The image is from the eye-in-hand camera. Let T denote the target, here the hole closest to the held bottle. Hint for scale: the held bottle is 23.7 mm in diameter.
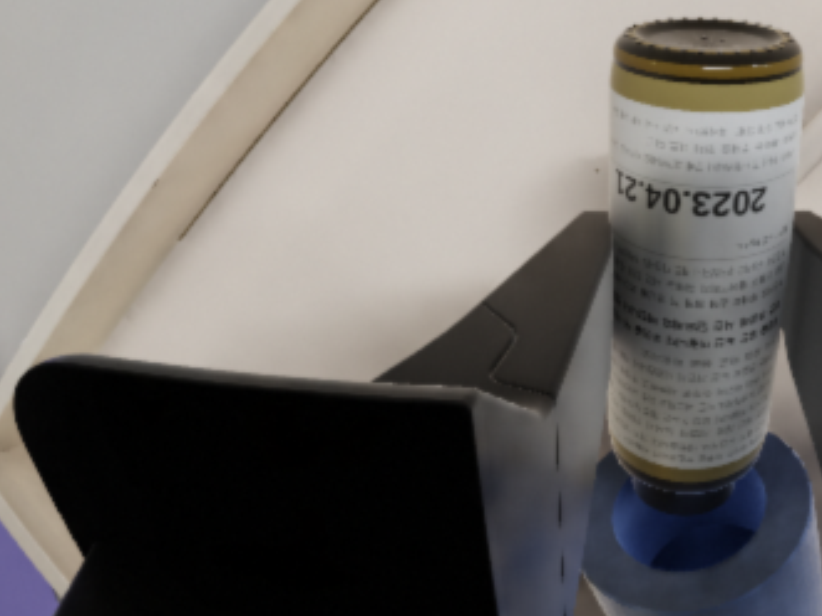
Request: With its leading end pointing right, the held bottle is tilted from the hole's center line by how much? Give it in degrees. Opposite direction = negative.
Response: -16
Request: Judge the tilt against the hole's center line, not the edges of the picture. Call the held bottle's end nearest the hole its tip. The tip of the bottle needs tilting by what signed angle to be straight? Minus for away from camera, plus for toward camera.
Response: -6°
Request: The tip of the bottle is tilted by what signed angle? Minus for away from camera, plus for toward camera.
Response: +6°
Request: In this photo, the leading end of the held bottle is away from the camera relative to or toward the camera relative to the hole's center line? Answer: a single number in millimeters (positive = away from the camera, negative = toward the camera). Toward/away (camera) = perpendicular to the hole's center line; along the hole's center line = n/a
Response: 2.6
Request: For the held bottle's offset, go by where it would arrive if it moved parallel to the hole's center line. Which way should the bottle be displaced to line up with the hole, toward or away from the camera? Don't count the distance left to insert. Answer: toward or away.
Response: toward
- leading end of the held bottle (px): (683, 480)
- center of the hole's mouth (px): (688, 506)
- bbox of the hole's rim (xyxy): [612, 447, 765, 571]
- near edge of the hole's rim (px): (708, 567)
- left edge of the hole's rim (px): (613, 529)
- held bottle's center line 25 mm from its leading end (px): (692, 351)
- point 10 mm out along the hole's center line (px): (675, 469)
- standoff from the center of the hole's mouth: 3.6 mm
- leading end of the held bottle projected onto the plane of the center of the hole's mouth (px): (687, 493)
